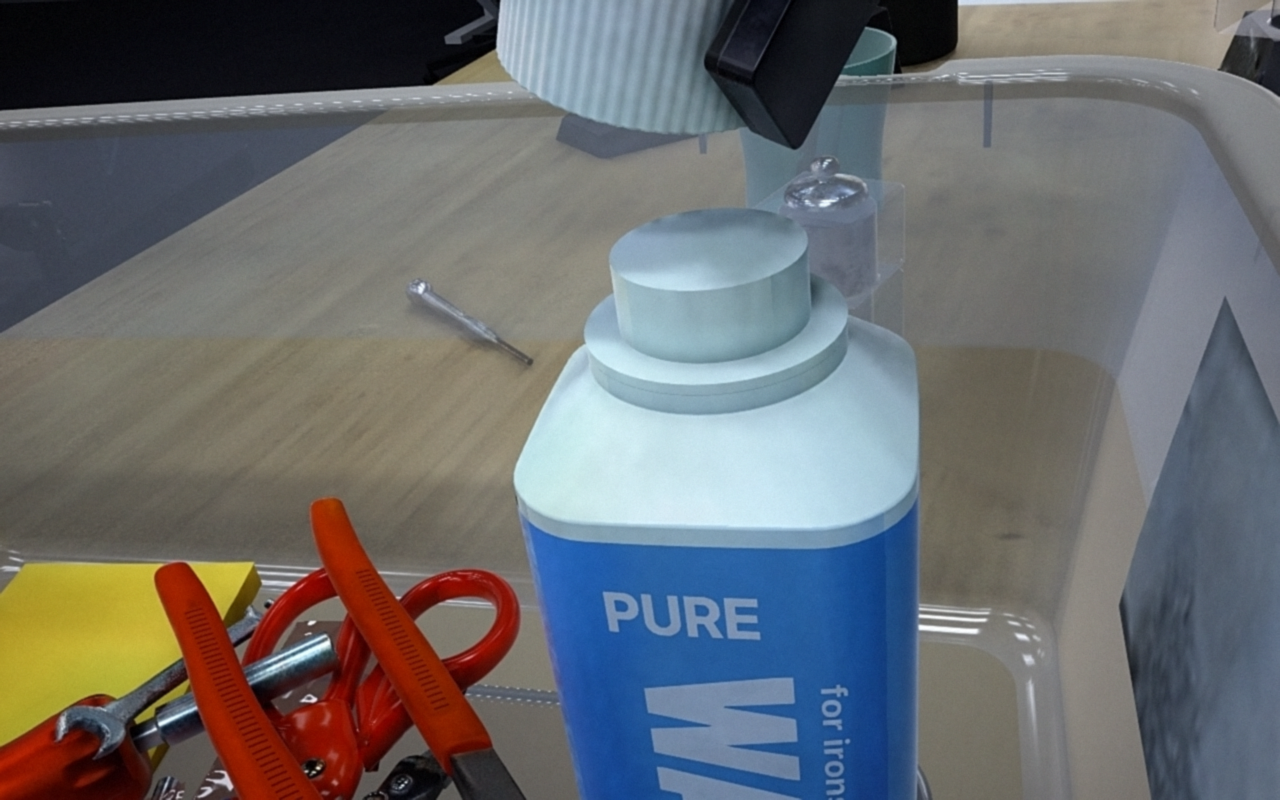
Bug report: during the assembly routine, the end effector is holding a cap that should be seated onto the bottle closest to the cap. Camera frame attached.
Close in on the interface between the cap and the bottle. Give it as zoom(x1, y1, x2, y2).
zoom(430, 0, 890, 460)
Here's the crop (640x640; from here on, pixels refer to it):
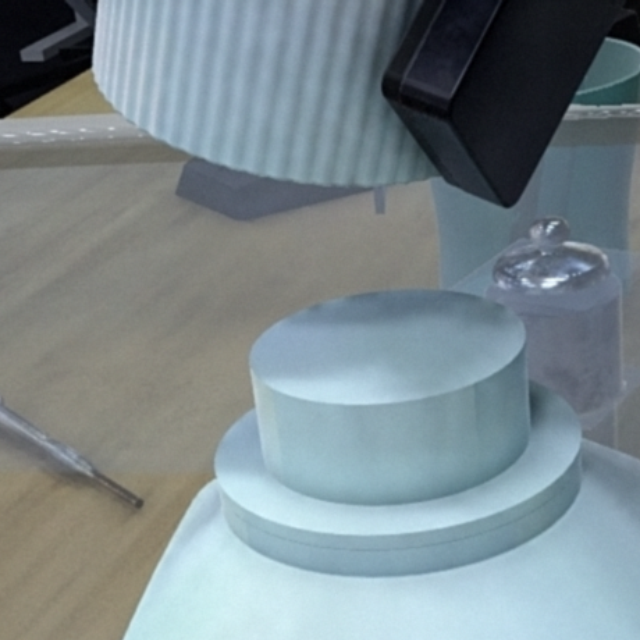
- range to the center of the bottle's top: 16.4 cm
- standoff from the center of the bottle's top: 22.7 mm
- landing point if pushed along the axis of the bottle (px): (319, 303)
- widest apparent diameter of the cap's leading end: 404 px
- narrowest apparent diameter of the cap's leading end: 162 px
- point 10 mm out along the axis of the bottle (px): (377, 248)

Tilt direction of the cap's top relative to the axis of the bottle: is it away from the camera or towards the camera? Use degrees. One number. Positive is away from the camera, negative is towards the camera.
-9

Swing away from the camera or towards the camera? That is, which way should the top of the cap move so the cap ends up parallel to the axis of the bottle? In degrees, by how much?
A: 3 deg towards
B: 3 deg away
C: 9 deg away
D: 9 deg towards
C
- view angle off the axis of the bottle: 66 deg

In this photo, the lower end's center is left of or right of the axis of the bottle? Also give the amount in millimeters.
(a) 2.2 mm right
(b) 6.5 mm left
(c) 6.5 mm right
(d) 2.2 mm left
b

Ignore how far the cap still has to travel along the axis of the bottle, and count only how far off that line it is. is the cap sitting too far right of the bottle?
no
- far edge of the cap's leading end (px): (296, 19)
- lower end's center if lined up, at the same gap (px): (364, 120)

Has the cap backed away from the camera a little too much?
Yes
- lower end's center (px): (294, 93)
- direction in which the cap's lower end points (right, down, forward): [-0.15, 0.77, 0.62]

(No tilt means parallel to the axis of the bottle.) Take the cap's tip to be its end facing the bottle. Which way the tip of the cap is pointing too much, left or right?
It points too much to the left.

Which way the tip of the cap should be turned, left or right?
It should be turned to the right.
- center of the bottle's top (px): (386, 342)
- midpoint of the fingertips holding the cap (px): (243, 83)
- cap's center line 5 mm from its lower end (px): (302, 45)
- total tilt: 18 deg
